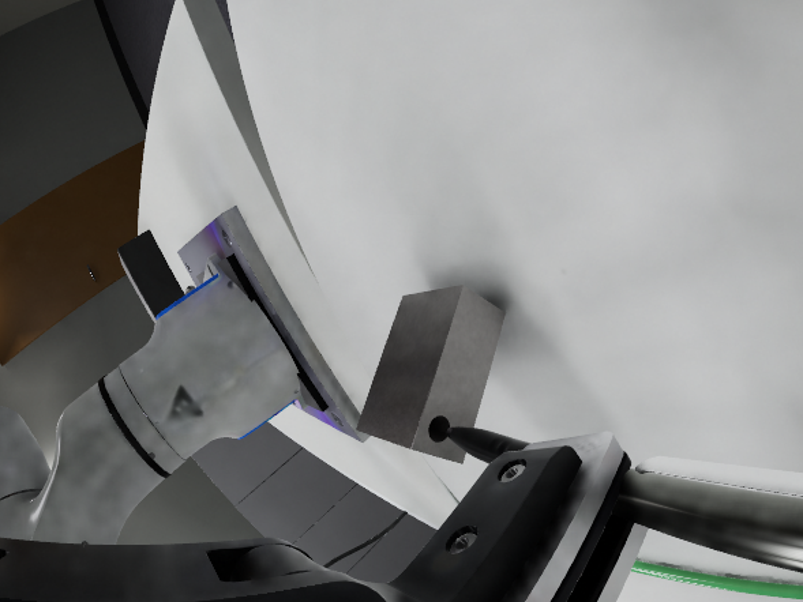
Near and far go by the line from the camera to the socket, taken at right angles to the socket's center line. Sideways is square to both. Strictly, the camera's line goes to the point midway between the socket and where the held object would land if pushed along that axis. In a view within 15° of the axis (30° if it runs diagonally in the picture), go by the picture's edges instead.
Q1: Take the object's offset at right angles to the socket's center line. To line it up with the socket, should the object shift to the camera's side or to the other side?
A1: the other side
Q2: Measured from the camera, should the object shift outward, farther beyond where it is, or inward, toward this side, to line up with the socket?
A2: Outward
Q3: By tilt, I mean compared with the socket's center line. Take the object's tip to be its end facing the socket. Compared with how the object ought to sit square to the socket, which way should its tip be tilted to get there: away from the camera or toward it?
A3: Toward it
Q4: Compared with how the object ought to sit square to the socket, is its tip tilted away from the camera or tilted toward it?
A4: Away from the camera
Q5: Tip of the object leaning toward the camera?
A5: No
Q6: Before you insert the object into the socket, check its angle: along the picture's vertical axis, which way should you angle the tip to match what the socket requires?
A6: Down
